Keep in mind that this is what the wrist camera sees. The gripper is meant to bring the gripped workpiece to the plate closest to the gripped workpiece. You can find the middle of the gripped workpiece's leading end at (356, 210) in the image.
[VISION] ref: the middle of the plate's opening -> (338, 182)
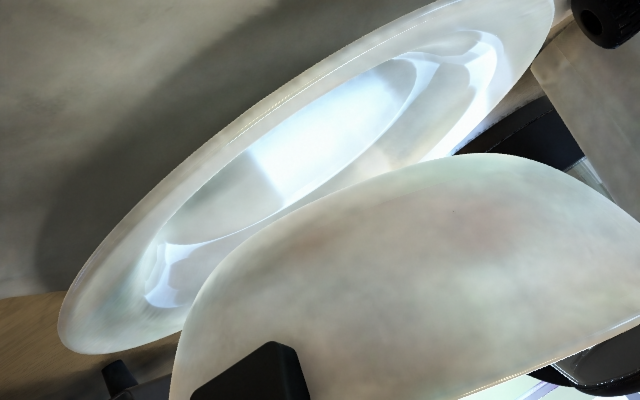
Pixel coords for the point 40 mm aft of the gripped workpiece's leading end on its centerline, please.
(411, 346)
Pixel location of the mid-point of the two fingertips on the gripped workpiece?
(260, 375)
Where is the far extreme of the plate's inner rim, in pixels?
(358, 211)
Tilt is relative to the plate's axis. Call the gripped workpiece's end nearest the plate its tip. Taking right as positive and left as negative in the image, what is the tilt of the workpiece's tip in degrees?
13°
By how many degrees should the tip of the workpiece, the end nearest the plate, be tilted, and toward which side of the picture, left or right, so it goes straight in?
13° to the left
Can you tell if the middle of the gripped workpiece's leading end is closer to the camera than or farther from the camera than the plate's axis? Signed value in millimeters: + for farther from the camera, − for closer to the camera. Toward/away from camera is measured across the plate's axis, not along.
-17
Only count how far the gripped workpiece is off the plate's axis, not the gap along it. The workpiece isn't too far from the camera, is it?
No, it isn't.
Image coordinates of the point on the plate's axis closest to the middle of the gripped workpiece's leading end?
(361, 216)
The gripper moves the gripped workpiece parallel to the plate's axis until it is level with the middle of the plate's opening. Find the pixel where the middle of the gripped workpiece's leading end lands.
(330, 172)
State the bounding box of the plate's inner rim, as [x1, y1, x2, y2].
[120, 6, 541, 309]
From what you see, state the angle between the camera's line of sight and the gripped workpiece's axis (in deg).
79 deg
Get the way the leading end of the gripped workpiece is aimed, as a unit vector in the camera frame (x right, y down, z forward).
[-0.35, -0.91, 0.22]
